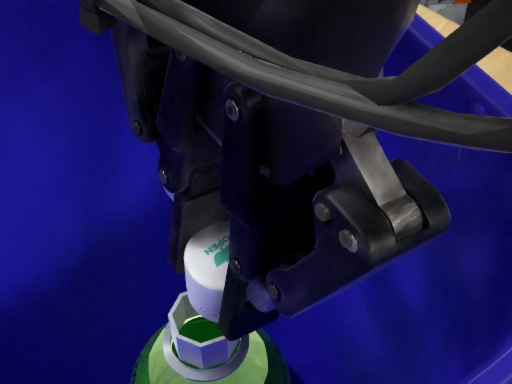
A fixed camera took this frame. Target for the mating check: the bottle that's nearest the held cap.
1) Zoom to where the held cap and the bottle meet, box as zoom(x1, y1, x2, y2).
zoom(160, 200, 340, 380)
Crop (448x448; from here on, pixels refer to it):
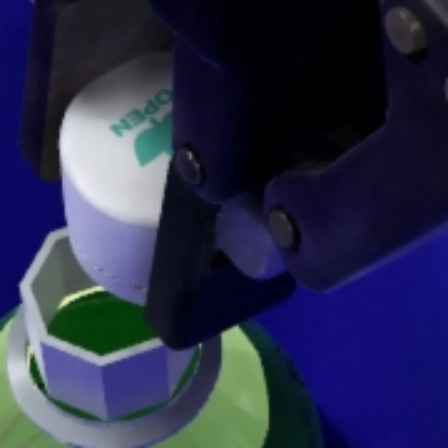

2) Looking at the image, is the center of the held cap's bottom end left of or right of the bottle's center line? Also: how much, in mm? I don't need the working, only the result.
right, 10.2 mm

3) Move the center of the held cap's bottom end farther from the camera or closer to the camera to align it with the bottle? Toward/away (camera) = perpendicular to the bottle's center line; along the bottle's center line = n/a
closer

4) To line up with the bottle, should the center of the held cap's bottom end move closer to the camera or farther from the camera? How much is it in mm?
closer, 7.3 mm

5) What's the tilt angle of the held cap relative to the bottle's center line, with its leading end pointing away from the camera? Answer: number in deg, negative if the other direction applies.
-3

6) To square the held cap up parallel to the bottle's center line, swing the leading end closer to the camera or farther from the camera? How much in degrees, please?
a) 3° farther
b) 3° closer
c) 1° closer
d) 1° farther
a

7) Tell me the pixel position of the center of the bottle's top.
(106, 287)

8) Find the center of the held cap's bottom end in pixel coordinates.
(172, 220)

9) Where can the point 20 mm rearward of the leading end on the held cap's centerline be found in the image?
(168, 137)

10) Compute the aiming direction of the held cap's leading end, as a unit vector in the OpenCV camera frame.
[0.01, 0.64, 0.77]

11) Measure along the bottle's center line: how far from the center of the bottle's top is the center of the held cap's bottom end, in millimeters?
4.6 mm

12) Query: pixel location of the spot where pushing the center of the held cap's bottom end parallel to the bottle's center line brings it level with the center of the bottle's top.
(173, 236)
